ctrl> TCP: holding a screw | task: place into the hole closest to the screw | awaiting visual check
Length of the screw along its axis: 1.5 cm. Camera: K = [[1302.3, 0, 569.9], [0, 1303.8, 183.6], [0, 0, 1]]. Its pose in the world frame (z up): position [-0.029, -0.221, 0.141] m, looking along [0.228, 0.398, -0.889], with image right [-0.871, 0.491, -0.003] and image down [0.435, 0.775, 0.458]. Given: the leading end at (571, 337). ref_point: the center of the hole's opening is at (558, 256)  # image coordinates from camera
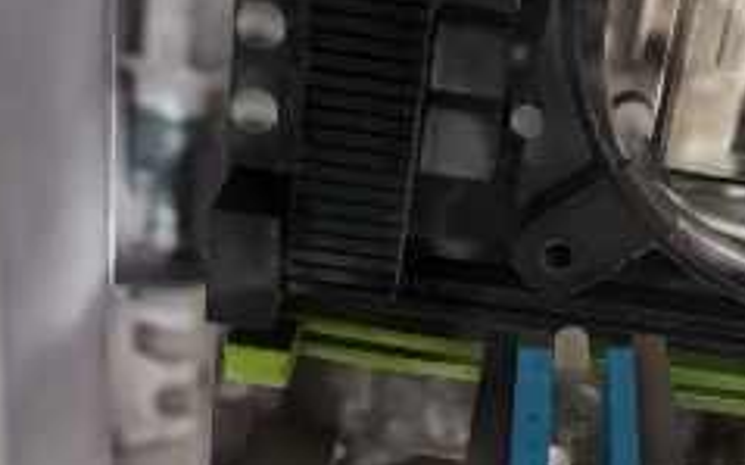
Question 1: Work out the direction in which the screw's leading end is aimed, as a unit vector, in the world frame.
[0.01, -0.01, -1.00]

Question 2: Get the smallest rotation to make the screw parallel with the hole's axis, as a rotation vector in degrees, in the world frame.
[0, 0, 0]

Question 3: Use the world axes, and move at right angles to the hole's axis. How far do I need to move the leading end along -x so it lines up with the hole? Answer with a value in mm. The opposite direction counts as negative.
1.3

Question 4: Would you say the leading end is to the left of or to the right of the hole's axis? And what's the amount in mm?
1.8 mm right

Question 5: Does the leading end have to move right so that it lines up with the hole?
No

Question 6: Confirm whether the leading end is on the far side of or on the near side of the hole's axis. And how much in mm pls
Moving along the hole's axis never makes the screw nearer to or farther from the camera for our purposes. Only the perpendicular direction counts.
5.7 mm to the far side

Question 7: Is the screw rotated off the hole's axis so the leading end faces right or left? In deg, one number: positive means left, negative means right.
1

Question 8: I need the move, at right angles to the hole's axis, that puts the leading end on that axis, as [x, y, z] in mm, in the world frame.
[-1.3, -5.9, 0.0]

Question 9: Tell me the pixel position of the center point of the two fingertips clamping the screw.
(572, 395)

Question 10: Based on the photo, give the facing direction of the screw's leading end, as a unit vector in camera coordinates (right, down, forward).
[-0.01, -0.46, 0.89]

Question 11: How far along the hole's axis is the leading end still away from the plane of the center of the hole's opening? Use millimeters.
10.0 mm

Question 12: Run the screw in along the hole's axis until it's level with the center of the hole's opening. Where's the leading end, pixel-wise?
(571, 294)

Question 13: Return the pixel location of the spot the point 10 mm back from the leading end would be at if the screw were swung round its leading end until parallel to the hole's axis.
(571, 385)
